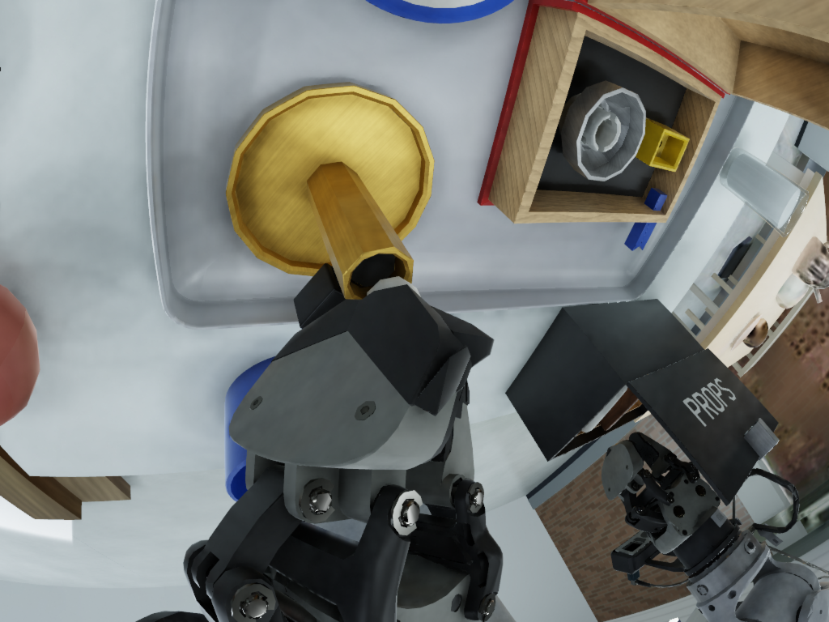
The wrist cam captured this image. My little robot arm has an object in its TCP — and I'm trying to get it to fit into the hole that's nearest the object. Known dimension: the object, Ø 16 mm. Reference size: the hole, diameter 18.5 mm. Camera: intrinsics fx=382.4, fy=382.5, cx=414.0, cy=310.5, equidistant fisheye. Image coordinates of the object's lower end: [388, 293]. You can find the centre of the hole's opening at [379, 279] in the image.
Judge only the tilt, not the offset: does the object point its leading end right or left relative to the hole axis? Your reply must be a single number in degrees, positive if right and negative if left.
3

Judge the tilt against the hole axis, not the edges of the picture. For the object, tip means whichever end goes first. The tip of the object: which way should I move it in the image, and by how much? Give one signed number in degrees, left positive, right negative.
3°
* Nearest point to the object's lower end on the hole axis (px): [382, 286]
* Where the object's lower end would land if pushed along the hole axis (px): [385, 287]
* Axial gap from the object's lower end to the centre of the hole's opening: 3.2 mm

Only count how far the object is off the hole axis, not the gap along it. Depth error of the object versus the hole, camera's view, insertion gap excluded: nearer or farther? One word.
farther

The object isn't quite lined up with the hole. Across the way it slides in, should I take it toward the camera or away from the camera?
toward
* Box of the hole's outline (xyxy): [349, 254, 407, 302]

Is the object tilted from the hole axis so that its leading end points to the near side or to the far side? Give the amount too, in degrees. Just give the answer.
2° to the near side
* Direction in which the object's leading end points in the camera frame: [-0.33, -0.71, 0.62]
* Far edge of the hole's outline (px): [388, 298]
